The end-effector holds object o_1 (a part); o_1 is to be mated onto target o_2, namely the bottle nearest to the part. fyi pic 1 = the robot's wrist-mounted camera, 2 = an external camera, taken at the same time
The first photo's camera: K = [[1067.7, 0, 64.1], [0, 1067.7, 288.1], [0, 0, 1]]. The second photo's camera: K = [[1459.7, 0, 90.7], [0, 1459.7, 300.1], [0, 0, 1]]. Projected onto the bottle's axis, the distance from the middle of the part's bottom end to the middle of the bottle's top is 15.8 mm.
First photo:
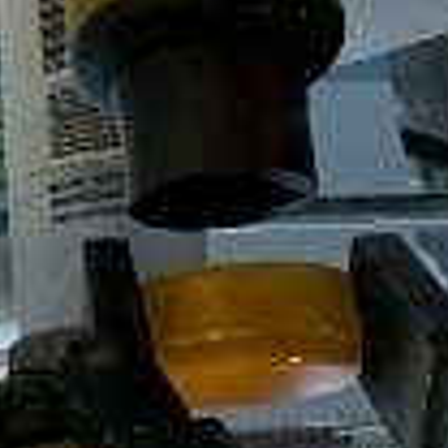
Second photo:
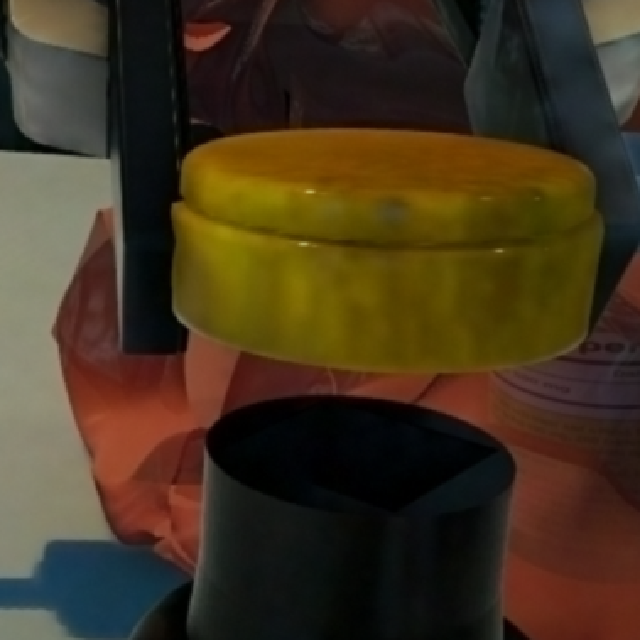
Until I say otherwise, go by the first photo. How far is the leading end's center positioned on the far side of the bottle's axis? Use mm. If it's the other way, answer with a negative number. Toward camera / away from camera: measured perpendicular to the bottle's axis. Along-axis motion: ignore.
2.2

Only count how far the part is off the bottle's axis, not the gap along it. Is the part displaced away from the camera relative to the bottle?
Yes

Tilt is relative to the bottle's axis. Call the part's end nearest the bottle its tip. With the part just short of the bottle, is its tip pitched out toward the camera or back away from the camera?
Back away from the camera
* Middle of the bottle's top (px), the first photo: (222, 203)
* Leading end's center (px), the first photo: (231, 298)
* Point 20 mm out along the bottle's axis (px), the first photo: (236, 320)
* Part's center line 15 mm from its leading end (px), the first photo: (241, 387)
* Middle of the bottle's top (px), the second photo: (358, 448)
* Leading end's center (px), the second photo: (374, 310)
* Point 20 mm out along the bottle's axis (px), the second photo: (373, 262)
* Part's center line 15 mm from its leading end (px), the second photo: (384, 159)
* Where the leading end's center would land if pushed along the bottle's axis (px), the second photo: (362, 457)
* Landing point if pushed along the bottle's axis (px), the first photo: (221, 207)
